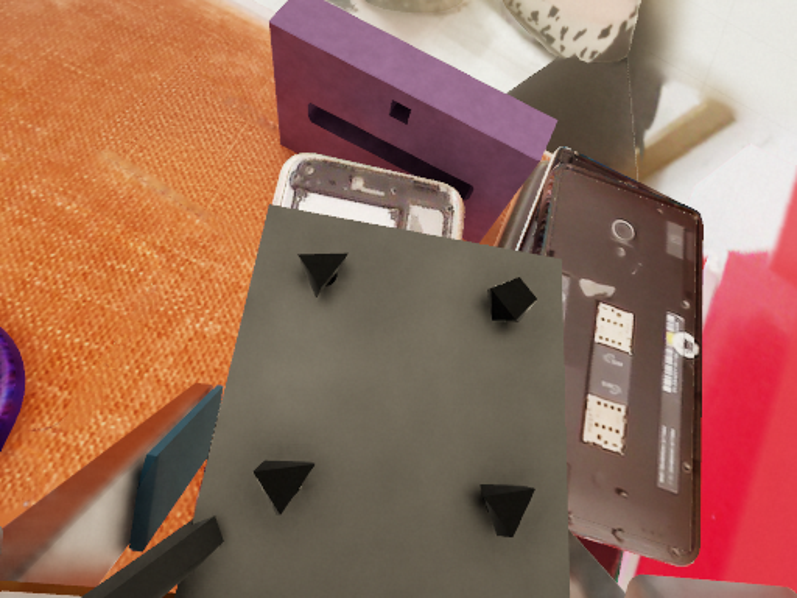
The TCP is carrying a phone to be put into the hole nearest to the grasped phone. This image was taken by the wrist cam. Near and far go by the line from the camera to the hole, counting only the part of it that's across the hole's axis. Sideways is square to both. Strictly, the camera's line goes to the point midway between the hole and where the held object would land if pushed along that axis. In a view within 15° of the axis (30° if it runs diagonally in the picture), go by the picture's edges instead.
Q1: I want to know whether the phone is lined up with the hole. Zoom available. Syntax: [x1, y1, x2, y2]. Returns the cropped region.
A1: [280, 10, 580, 310]
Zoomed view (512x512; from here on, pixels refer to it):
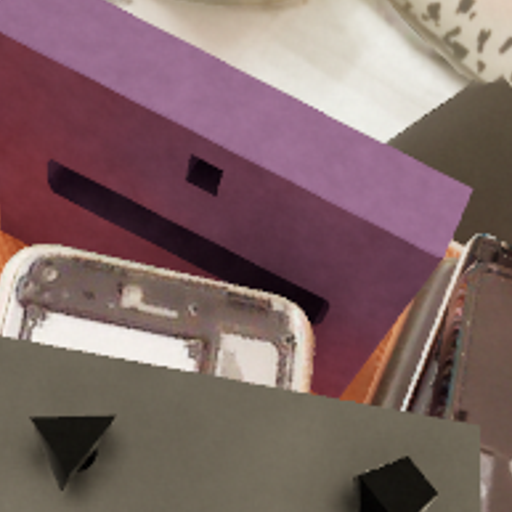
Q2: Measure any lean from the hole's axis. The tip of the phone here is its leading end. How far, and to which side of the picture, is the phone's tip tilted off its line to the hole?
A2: 18° to the left
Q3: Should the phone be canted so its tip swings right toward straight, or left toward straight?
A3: Right
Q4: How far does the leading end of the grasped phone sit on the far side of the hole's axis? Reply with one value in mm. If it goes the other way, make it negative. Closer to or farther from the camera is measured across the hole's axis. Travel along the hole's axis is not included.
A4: 2.1
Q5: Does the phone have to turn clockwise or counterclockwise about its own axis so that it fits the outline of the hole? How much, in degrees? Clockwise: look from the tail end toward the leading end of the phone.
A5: counterclockwise, 1°
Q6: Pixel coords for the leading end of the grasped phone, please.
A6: (166, 277)
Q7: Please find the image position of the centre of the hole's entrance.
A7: (186, 245)
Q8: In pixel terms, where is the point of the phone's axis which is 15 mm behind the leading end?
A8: (157, 333)
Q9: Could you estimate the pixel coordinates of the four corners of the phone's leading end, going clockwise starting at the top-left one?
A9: (35, 235), (297, 295), (286, 315), (35, 259)
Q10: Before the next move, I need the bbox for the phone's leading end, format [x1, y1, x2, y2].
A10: [35, 235, 297, 315]
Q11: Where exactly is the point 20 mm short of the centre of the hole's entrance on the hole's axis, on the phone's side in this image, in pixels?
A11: (148, 306)
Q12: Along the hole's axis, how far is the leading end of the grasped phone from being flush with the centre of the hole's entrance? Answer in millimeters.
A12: 9.2 mm
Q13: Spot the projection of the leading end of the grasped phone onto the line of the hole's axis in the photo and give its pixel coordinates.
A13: (169, 272)
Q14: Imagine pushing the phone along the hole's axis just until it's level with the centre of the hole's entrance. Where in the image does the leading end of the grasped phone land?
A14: (183, 250)
